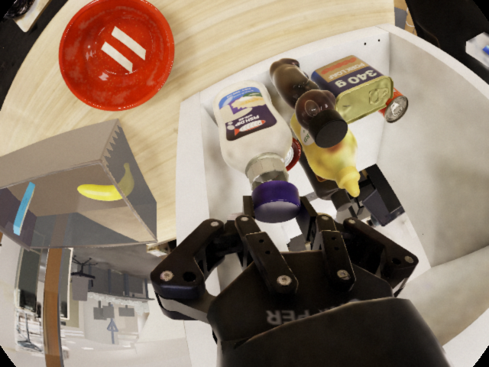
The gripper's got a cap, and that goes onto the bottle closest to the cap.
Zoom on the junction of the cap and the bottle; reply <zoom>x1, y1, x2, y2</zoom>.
<zoom>210, 140, 310, 240</zoom>
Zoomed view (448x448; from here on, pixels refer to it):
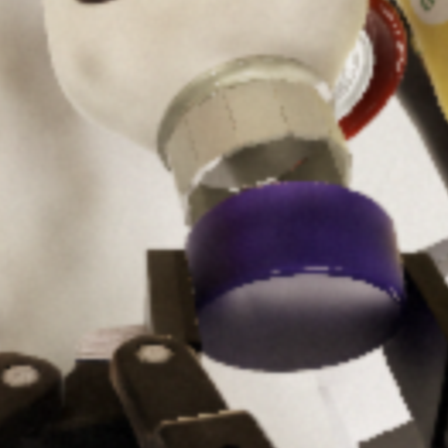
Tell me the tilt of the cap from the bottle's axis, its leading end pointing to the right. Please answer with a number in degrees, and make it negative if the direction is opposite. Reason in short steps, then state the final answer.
Leading end at (288, 244)
10 mm back along its center line: (293, 291)
If it were straight, that would be at (303, 289)
The difference has a component of 10.7 px to the left
At about 5.49 px/mm, that's 10.7 / 5.49 = 1.9 mm
Its tail end leans asin(1.9 / 10) = 11° that way, so its leading end points to the right
Answer: 11
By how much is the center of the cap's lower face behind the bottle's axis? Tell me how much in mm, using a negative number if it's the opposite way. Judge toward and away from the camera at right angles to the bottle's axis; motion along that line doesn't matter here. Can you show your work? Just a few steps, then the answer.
Leading end at (288, 244), bottle at (268, 192)
Gap along the axis ≈ 15.6 mm
Pushed straight on, it lands at (266, 179)
Its miss has a component of 12.6 px toward the viewer
Scale that way ≈ 2.81 px/mm
Offset = 12.6 / 2.81 = 4.5 mm
Answer: -4.5
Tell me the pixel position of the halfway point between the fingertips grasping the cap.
(284, 294)
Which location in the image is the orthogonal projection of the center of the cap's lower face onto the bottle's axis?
(290, 256)
